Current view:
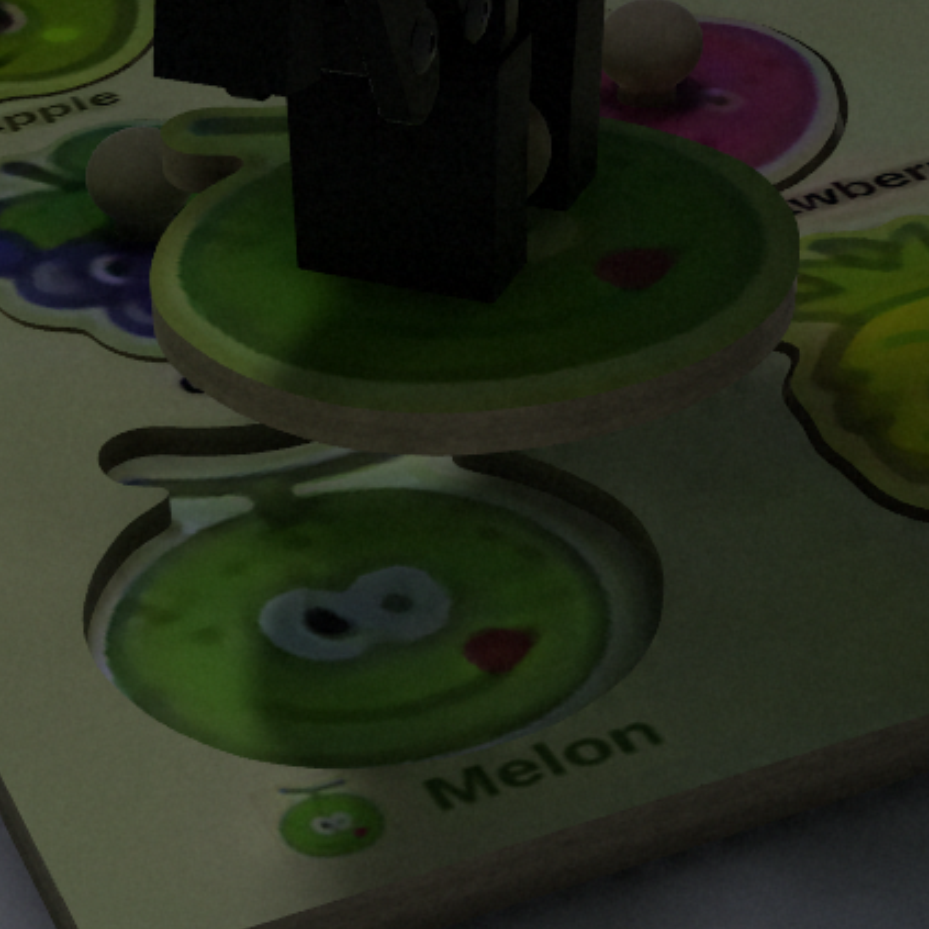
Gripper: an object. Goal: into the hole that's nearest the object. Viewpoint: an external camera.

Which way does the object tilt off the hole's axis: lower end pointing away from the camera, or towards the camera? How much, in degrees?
Towards, 1°
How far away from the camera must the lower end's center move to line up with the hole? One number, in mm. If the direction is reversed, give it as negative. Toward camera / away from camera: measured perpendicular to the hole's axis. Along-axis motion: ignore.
5.2
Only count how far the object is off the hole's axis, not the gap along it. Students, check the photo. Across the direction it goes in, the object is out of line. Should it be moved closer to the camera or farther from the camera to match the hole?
Farther
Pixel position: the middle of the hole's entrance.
(342, 554)
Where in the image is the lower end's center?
(433, 256)
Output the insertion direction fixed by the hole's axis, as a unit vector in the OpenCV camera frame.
[0.08, 0.76, 0.65]
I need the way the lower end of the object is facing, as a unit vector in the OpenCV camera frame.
[0.08, 0.76, 0.64]
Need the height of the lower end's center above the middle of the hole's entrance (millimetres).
35.1 mm
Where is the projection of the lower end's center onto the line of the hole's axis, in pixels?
(330, 231)
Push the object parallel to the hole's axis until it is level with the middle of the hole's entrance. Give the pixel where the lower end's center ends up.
(435, 583)
